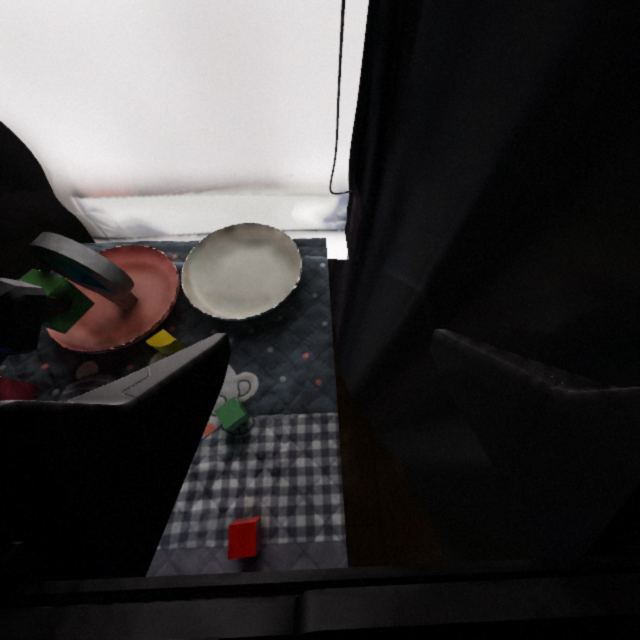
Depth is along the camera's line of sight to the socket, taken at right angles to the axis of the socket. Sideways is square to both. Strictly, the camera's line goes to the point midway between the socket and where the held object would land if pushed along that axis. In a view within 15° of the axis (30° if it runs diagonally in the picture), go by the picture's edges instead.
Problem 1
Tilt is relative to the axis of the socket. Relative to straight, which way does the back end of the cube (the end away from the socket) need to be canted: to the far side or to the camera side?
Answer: Far side

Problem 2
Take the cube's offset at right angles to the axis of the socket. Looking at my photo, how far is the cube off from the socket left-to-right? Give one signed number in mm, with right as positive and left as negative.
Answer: -4.0 mm

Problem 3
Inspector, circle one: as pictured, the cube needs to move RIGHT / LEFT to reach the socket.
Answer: Right

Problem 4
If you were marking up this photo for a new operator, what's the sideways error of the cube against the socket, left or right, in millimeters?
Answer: Left, 4.0 mm

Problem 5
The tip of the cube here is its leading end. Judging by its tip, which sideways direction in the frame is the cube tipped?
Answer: Right
